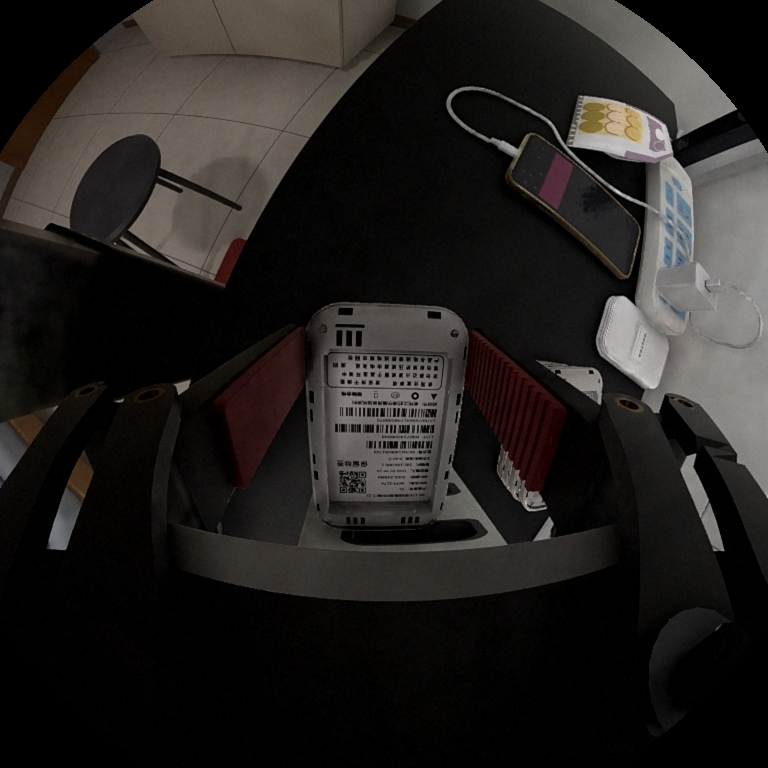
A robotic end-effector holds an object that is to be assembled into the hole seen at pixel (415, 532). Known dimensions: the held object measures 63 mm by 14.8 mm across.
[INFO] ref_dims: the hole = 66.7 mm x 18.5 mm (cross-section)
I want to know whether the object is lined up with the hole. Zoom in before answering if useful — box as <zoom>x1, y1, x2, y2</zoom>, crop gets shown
<zoom>210, 250, 560, 600</zoom>
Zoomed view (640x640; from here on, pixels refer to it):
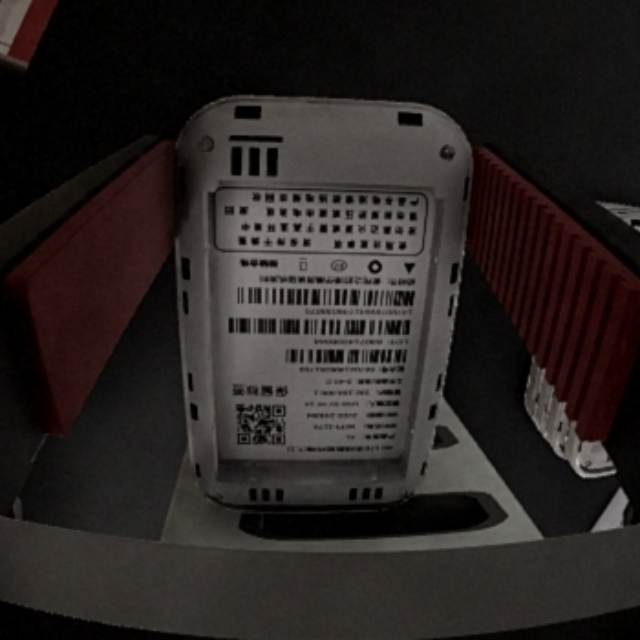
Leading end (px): (308,503)
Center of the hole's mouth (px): (376,516)
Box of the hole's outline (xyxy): [260, 495, 489, 537]
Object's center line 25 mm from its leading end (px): (311,436)
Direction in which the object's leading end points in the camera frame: [-0.04, 0.95, 0.32]
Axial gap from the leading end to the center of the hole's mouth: 4.2 mm
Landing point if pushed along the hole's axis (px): (307,515)
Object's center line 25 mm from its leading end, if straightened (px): (311,426)
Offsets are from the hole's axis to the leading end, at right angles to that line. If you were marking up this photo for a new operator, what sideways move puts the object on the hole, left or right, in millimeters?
Right, 19.7 mm
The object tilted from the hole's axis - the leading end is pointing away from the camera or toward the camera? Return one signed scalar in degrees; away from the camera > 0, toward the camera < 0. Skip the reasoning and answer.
+11
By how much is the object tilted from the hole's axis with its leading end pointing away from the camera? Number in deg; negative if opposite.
+11
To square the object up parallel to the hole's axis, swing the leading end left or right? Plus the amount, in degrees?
1° right
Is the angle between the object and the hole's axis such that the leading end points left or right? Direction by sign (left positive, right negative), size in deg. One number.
+1
